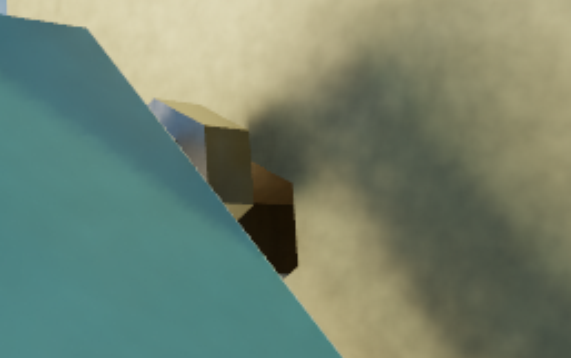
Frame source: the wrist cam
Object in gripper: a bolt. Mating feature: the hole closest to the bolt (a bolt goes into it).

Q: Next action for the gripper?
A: Move the bolt 4.4 mm toward the bottom of the picture and 2.1 mm further from the camera. Then slide it straight in.

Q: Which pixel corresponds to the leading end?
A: (203, 175)

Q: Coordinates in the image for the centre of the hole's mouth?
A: (239, 231)

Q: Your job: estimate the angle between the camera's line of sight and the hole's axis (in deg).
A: 40 deg

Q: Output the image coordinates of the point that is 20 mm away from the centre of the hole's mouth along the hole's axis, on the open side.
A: (53, 228)

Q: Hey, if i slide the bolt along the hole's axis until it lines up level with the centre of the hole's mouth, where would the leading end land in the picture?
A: (261, 179)

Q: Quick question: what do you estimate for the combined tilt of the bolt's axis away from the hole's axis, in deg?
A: 0 deg
